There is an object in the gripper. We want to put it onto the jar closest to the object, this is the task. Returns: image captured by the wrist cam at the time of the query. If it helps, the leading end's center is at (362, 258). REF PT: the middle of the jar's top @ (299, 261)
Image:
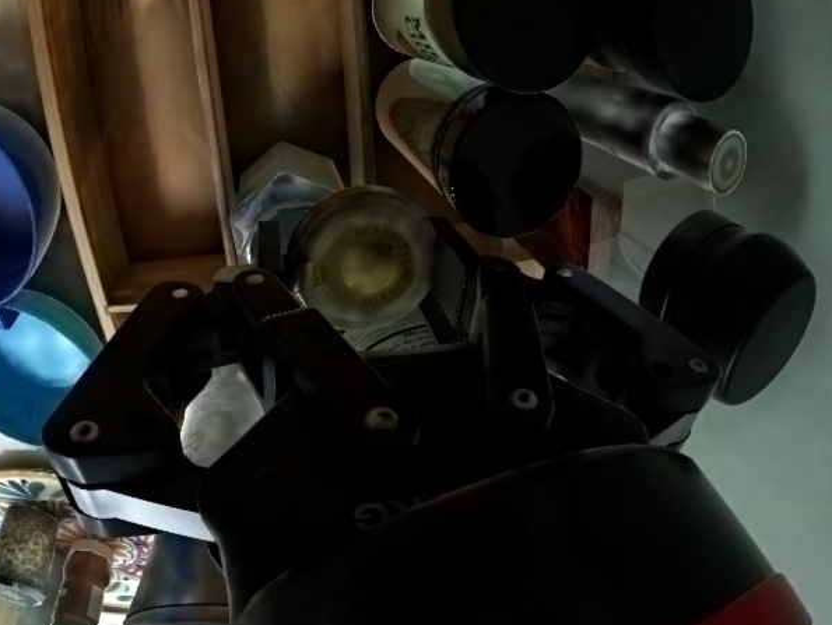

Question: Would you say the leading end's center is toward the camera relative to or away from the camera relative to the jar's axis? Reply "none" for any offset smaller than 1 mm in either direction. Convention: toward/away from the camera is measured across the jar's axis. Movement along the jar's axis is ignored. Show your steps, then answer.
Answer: Leading end at (362, 258), jar at (299, 261)
Gap along the axis ≈ 20.2 mm
Pushed straight on, it lands at (351, 232)
Its miss has a component of 13.0 px toward the camera
Scale that way ≈ 2.43 px/mm
Offset = 13.0 / 2.43 = 5.3 mm
So: Toward

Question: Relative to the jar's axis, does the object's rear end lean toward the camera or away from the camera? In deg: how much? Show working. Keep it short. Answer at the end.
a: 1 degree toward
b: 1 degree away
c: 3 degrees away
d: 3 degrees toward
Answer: If it were straight, the object would be seen about 30° from end-on
It's seen about 27° from end-on
Its rear end leans 30 - 27 = 3° toward the camera, so its leading end points away from the camera
So: d

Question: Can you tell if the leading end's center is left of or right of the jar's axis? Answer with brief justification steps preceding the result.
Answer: Leading end at (362, 258), jar at (299, 261)
Gap along the axis ≈ 20.2 mm
Pushed straight on, it lands at (351, 232)
Its miss has a component of 57.9 px right
Scale that way ≈ 2.74 px/mm
Offset = 57.9 / 2.74 = 21.1 mm
So: Right
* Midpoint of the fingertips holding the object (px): (350, 240)
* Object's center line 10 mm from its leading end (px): (368, 271)
